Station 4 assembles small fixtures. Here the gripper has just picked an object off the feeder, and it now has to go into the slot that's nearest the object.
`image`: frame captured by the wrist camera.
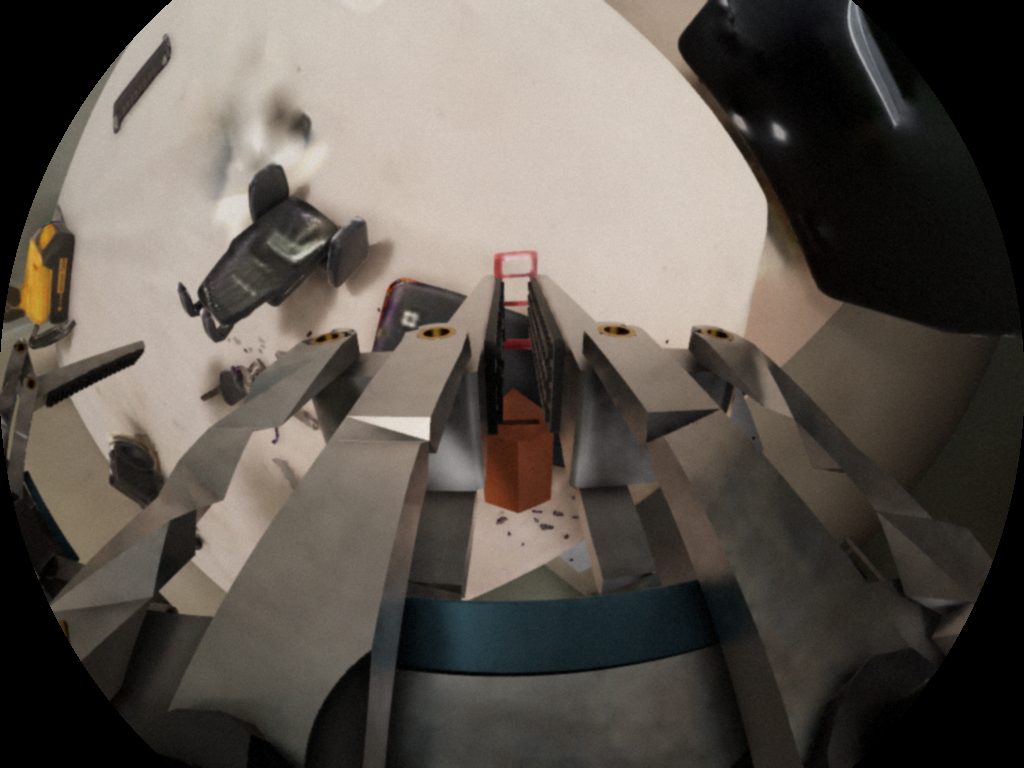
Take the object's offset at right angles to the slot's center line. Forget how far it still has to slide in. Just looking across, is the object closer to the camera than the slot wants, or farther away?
closer

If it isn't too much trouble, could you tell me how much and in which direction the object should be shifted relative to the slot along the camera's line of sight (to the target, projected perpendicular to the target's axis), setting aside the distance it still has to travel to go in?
3.3 mm away from the camera

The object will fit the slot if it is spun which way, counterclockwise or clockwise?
counterclockwise

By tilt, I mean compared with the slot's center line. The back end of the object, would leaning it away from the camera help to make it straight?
Yes

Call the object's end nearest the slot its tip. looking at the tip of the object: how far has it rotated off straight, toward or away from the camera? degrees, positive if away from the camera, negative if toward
+7.6°

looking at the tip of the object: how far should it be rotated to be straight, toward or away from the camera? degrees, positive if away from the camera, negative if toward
-7.6°
